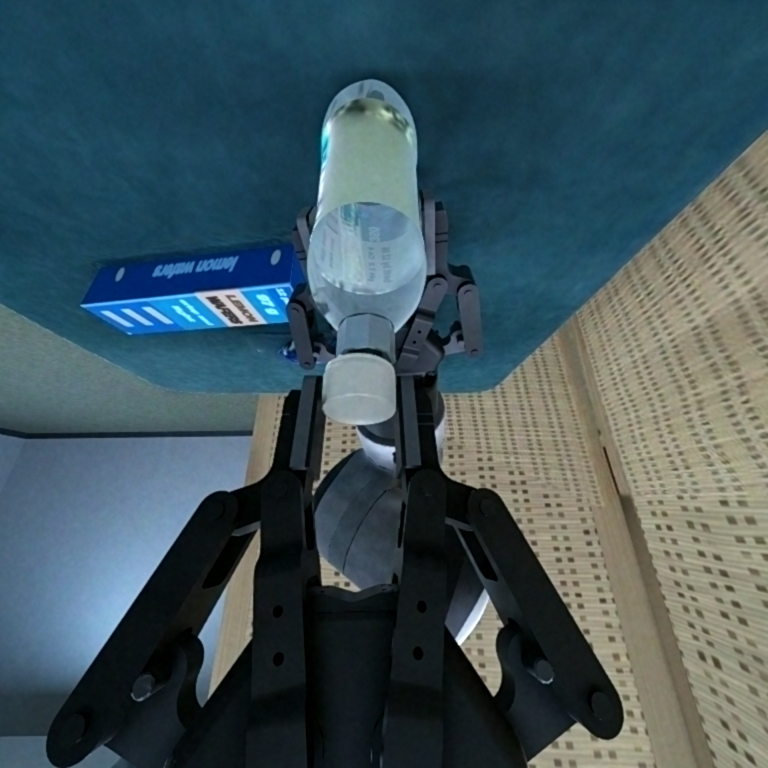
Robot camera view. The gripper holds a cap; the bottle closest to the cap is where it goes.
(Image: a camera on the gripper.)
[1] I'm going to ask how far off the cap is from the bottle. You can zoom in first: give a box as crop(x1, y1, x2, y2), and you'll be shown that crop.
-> crop(280, 320, 410, 450)
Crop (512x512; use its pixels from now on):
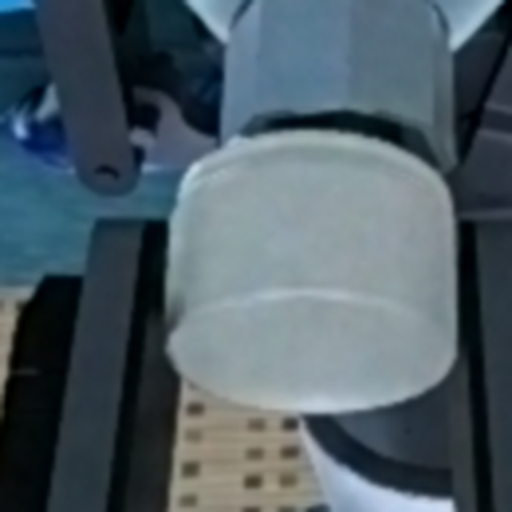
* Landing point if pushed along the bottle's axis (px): (317, 175)
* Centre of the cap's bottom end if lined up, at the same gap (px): (338, 192)
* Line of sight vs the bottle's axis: 63°
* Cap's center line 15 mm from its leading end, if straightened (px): (313, 335)
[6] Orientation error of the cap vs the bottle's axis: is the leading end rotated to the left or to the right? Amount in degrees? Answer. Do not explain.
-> 0°
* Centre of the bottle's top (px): (338, 161)
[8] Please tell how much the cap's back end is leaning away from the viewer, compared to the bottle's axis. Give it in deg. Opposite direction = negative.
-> -6
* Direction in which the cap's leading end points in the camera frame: [-0.01, -0.87, 0.48]
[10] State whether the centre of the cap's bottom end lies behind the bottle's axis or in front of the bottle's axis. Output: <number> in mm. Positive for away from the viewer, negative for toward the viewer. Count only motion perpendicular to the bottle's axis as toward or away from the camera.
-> 4
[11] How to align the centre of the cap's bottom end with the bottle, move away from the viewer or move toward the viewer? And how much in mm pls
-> Toward, 4 mm
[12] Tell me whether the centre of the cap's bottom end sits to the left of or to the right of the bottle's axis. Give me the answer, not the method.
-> Left
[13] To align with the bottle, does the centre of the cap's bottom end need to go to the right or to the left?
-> Right
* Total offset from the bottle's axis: 4 mm
